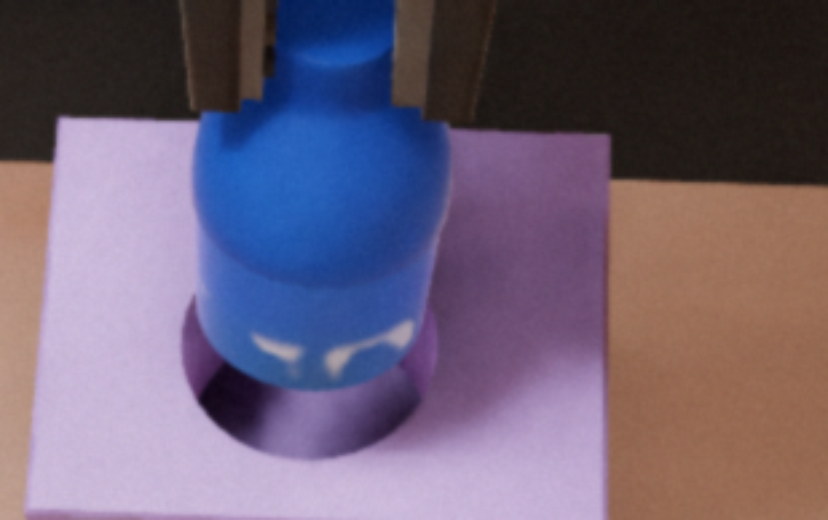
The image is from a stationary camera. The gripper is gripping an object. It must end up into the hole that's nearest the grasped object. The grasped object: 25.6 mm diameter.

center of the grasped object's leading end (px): (309,308)
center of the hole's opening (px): (309,342)
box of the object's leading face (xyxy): [196, 224, 423, 395]
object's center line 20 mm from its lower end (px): (321,173)
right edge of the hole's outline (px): (437,341)
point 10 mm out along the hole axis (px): (308,300)
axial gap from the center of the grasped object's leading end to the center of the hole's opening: 8.4 mm
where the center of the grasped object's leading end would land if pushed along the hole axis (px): (309,343)
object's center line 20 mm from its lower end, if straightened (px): (308,215)
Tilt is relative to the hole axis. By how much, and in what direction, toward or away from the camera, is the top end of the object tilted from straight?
14° away from the camera
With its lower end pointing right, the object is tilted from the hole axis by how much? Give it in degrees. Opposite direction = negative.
-4
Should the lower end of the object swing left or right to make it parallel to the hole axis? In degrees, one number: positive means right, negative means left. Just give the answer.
+4
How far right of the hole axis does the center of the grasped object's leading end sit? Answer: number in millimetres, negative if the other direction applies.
+0.1
